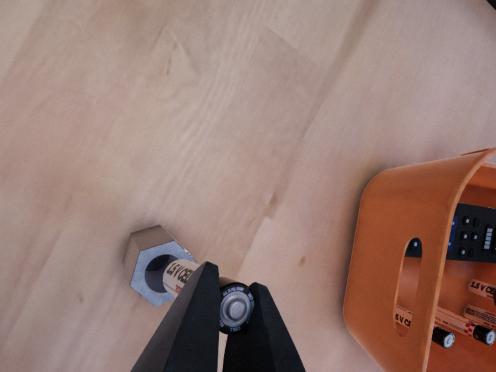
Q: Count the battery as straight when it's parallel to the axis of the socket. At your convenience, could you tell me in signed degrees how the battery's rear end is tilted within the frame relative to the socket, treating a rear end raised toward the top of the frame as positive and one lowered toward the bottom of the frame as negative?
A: +8°
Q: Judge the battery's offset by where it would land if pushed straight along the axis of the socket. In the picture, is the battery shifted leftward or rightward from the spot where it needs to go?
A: It's shifted rightward.
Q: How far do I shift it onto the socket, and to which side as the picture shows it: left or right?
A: 2.9 mm to the left
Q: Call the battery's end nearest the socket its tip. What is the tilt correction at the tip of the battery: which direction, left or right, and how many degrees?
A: Right, 5°
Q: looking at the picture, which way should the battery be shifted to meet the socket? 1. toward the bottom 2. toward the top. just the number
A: 1
